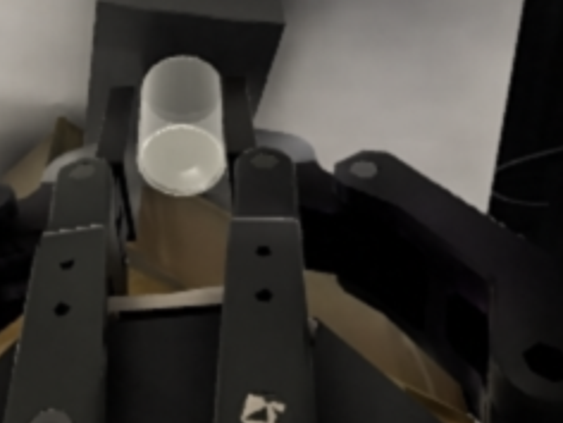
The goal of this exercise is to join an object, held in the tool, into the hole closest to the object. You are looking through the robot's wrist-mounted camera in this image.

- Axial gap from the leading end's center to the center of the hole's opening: 4.8 mm
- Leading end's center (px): [182, 92]
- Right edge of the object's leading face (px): [223, 92]
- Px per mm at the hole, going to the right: 3.3
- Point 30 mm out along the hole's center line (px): [184, 165]

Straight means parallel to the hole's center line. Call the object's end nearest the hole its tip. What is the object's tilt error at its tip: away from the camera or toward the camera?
The tip is off by 13.8° away from the camera.

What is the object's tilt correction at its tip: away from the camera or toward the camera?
The tip needs 13.8° toward the camera.
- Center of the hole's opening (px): [183, 85]
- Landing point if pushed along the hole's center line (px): [182, 80]

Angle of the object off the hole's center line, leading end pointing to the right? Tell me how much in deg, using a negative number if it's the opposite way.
1.0
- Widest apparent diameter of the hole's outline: 82 px
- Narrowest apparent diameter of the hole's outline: 59 px
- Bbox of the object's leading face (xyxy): [141, 55, 223, 126]
